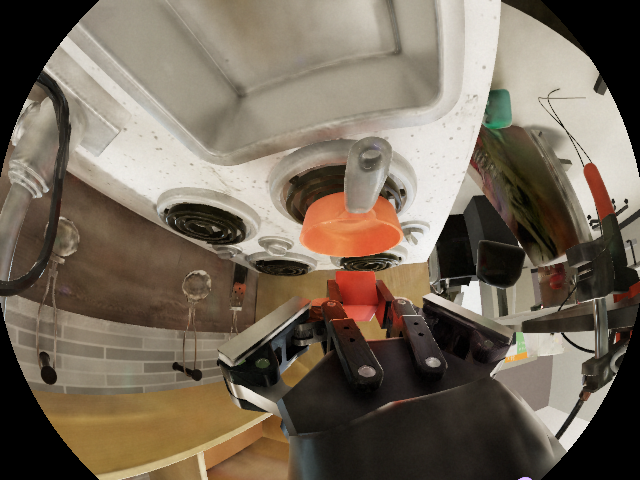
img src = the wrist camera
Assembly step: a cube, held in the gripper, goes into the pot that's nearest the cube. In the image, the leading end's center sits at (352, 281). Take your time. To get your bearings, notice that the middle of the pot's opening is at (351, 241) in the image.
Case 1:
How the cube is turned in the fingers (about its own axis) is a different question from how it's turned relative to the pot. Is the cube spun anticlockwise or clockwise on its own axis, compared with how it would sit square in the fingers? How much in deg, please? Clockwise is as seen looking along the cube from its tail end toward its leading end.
1° clockwise
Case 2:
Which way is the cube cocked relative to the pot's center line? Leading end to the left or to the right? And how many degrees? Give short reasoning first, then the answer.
Leading end at (352, 281)
20 mm back along its center line: (354, 303)
If it were straight, that would be at (352, 306)
The difference has a component of 1.8 px to the right
At about 1.31 px/mm, that's 1.8 / 1.31 = 1.4 mm
Its tail end leans asin(1.4 / 20) = 4° that way, so its leading end points to the left
Final answer: 4° left
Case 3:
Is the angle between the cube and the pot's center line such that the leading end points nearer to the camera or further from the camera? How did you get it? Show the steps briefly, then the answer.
If it were straight, the cube would be seen about 79° from end-on
It's seen about 58° from end-on
Its tail end leans 79 - 58 = 21° nearer to the camera, so its leading end points further from the camera
Final answer: Further
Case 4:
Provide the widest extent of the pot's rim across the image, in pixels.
97
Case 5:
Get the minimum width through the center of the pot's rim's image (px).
35
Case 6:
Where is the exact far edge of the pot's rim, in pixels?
(352, 256)
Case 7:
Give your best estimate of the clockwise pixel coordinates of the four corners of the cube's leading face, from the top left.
(335, 270), (374, 270), (366, 290), (332, 290)
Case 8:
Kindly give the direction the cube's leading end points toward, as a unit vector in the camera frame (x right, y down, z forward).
[0.00, -0.73, 0.68]
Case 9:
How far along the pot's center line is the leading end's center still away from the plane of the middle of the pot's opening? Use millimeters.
34.7 mm
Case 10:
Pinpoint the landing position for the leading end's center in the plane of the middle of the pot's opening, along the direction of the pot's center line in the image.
(351, 240)
